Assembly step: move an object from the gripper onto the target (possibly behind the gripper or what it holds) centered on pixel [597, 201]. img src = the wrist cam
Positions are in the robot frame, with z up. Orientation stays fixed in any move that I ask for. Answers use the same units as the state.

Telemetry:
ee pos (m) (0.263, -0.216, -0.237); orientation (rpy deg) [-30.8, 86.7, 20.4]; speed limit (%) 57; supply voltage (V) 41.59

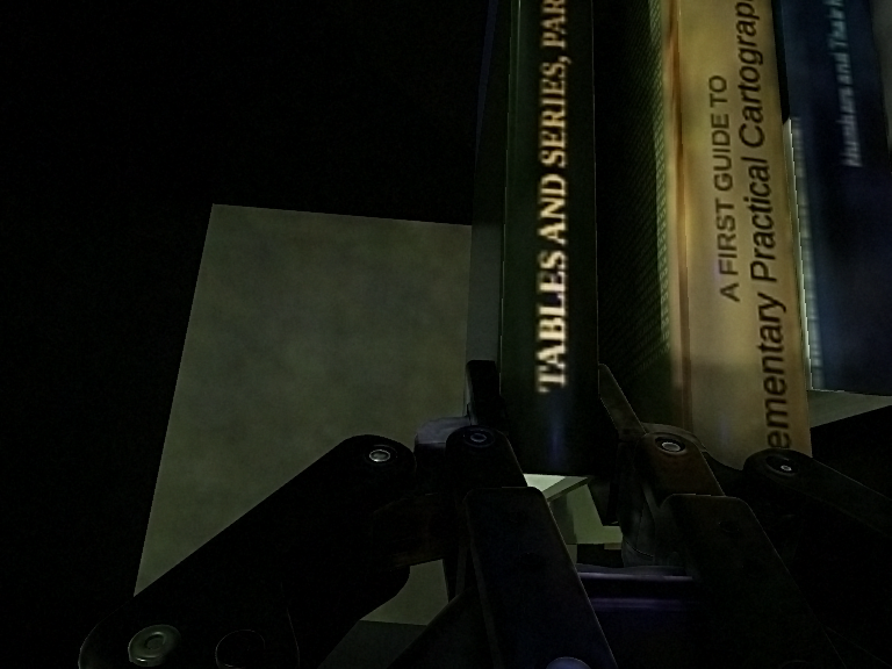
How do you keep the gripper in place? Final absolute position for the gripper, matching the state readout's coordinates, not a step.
(0.263, -0.216, -0.237)

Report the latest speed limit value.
57%
